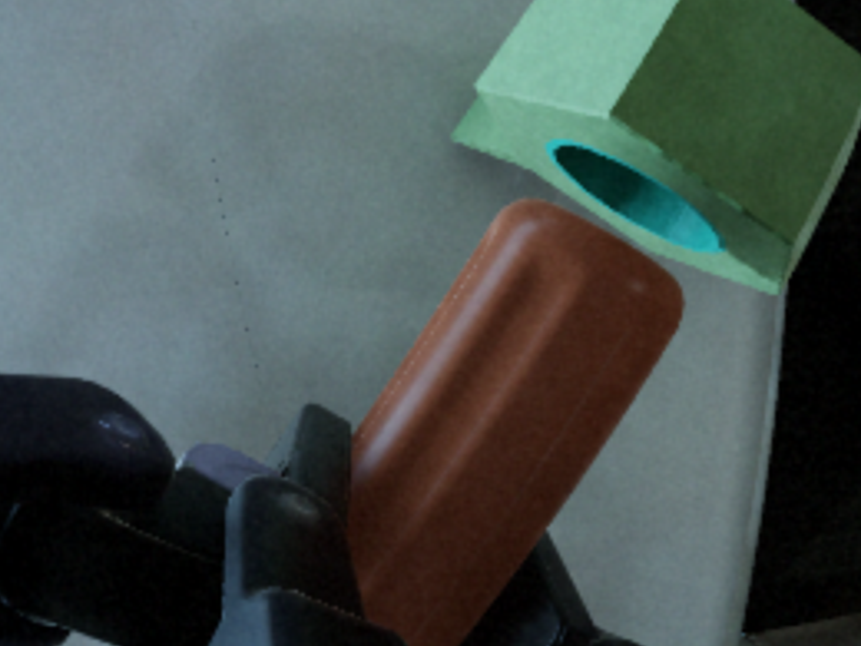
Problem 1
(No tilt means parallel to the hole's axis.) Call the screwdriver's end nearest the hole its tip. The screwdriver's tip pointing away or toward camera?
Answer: toward
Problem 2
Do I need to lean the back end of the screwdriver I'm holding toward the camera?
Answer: Yes.
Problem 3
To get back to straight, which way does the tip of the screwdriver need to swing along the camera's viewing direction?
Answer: Away from the camera
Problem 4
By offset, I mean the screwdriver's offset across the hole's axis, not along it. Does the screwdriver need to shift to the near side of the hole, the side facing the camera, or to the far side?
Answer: far
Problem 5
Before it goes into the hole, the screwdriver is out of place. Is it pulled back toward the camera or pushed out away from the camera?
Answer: Pulled back
